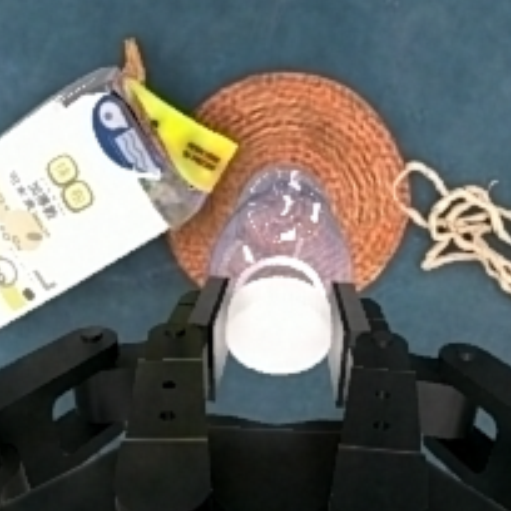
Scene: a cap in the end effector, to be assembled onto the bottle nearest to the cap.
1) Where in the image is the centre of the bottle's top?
[279, 301]

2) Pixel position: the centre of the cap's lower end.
[279, 315]

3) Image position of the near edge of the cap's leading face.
[280, 275]

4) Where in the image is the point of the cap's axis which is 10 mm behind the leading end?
[278, 339]

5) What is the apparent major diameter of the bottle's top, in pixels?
95

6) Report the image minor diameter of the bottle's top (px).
87

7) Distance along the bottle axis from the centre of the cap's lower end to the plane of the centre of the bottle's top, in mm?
11.5 mm

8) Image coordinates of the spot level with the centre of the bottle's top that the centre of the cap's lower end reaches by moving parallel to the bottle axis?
[280, 301]

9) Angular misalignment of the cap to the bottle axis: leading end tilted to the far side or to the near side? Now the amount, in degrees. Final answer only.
20.5° to the near side

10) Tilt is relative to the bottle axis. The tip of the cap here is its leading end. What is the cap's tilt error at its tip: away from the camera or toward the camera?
The tip is off by 20.5° toward the camera.
